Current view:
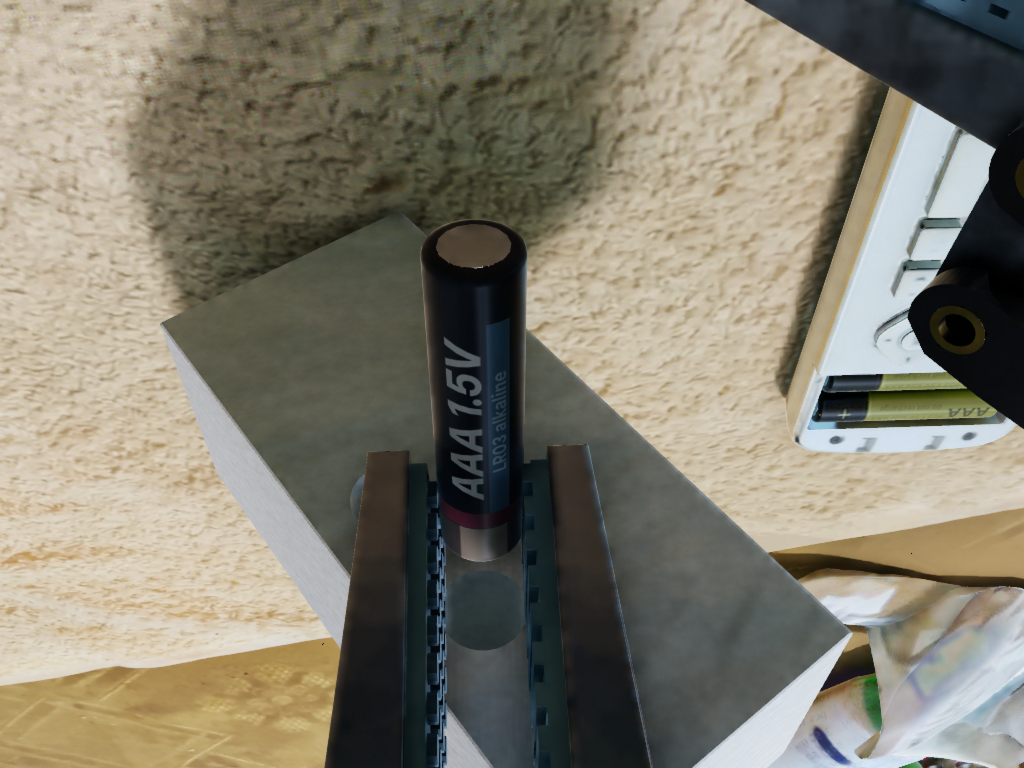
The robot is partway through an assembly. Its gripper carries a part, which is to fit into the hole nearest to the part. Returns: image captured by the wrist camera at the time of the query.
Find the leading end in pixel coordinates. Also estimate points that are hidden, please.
(482, 536)
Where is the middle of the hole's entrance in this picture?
(483, 609)
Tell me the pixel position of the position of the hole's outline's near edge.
(485, 650)
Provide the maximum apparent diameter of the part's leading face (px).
79 px
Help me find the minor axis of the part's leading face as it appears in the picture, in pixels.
63 px
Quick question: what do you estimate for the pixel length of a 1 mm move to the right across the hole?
7.1
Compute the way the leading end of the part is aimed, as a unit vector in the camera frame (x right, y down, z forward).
[0.00, 0.73, 0.68]
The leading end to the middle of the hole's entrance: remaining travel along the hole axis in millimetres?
19.3 mm
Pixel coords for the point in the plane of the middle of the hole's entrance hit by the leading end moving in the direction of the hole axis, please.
(484, 609)
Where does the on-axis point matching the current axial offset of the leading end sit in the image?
(480, 536)
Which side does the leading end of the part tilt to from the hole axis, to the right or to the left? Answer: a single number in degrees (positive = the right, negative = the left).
0
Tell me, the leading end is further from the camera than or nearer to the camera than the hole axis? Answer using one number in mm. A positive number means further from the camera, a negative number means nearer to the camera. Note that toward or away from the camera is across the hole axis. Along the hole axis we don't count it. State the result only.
0.0
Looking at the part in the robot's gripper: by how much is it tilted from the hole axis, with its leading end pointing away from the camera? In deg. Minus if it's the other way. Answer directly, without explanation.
-6
